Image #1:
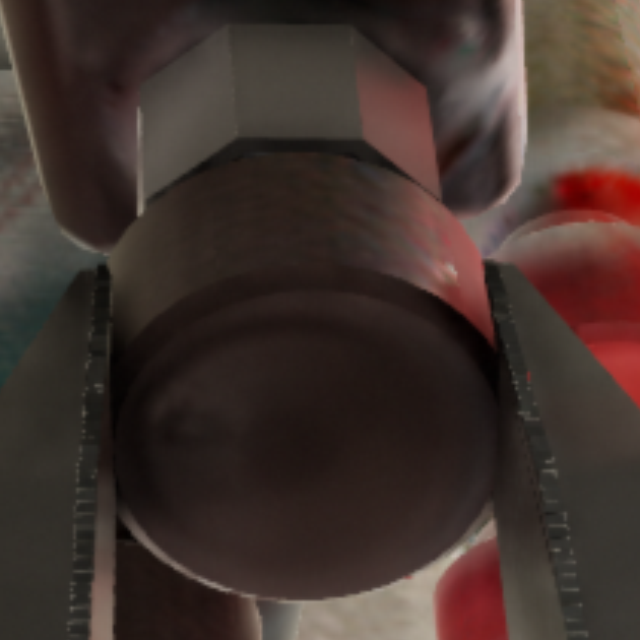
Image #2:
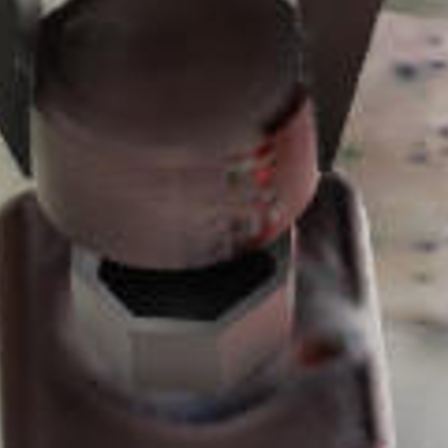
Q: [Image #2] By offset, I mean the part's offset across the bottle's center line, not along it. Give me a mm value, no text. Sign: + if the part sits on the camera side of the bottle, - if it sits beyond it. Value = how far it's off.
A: -2.2
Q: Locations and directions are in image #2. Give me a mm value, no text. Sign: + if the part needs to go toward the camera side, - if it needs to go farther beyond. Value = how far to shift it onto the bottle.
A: 2.2
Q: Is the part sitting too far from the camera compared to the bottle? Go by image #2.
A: Yes
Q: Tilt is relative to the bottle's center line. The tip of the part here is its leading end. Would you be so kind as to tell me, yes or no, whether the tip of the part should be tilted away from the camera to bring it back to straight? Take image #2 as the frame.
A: Yes
